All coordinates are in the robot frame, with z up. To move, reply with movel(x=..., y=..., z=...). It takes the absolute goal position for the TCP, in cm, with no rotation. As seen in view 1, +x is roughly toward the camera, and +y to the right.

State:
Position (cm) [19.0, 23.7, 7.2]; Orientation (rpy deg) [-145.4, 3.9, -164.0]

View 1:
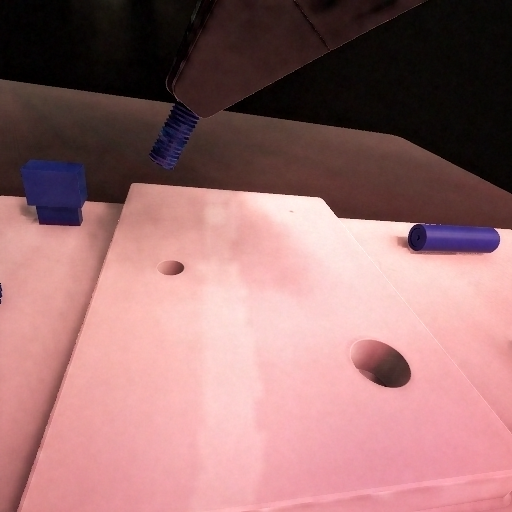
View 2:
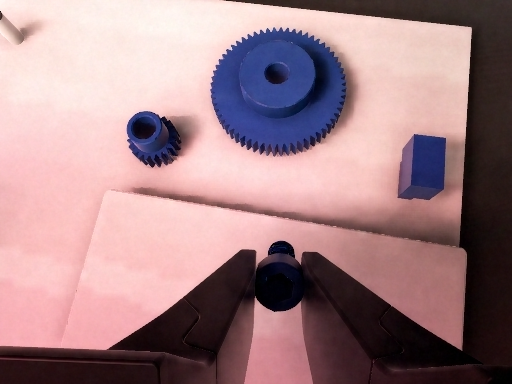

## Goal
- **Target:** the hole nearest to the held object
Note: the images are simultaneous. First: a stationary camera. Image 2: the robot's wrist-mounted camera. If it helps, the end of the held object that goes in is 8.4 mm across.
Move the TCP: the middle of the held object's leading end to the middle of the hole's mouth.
movel(x=19.5, y=24.1, z=3.7)
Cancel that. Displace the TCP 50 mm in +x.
movel(x=24.0, y=23.7, z=7.2)
